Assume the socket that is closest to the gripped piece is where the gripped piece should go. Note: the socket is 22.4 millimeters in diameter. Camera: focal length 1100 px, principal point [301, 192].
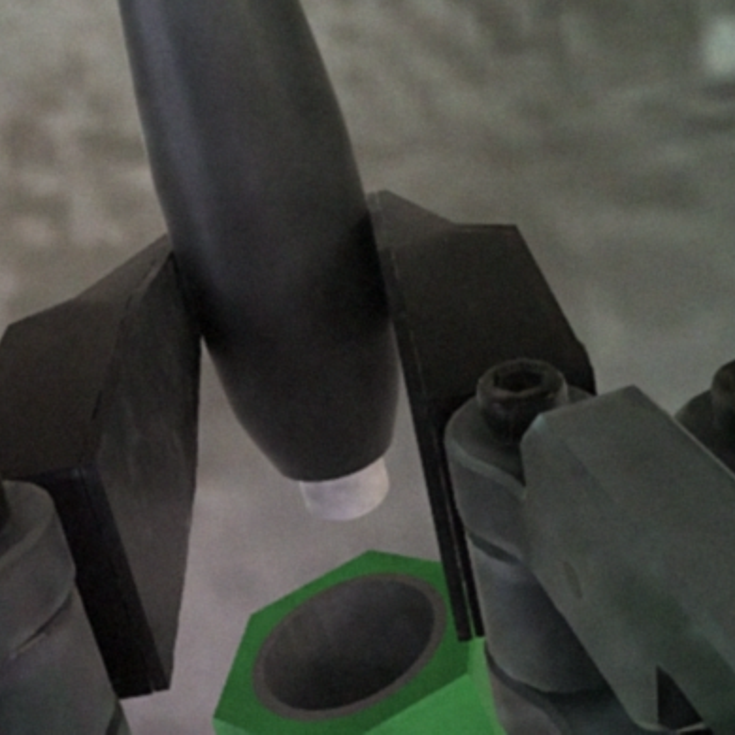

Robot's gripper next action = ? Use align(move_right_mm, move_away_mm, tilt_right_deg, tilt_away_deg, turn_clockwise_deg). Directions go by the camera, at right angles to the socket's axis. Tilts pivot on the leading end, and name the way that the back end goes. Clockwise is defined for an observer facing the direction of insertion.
align(-7.0, 0.2, -6, 7, 0)

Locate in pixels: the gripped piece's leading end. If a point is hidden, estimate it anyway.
[348, 496]

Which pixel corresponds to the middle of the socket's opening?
[348, 641]

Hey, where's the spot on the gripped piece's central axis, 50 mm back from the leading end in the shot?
[236, 107]

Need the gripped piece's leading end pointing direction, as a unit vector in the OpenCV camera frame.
[0.25, 0.91, 0.32]

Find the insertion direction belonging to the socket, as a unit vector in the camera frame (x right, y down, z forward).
[0.37, 0.90, 0.22]

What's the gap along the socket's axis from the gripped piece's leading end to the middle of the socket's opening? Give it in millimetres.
18 mm

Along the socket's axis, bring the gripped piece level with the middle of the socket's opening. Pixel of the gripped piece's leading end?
[399, 617]

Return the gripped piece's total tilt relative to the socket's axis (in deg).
9°
